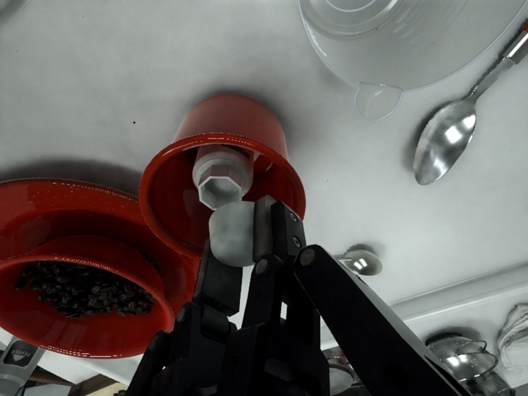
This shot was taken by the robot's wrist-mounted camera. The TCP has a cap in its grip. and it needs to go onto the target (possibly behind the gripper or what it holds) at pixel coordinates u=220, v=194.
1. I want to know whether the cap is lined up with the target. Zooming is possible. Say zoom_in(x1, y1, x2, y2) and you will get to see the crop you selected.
zoom_in(190, 110, 340, 260)
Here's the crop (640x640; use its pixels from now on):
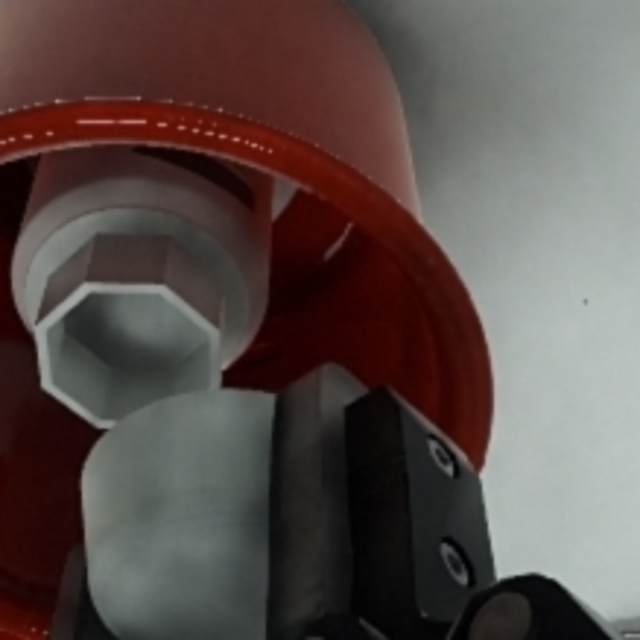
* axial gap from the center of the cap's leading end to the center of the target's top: 29.3 mm
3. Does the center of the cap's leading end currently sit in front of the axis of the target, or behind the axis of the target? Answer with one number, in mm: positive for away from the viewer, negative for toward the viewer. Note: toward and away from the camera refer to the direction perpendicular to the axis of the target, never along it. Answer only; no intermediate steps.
-5.6
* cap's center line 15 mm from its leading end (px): (227, 593)
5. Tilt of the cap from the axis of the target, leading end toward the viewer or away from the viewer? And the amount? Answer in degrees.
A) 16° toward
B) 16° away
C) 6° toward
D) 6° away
C
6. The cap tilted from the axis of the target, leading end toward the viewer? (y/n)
yes
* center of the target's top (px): (131, 359)
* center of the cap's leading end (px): (221, 486)
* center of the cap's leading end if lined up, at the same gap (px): (106, 510)
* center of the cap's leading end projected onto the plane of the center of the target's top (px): (231, 336)
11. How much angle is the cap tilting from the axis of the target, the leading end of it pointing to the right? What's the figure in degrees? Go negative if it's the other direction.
-5
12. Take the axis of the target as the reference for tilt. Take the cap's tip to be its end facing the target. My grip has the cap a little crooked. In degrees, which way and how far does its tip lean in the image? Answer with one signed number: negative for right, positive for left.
5°
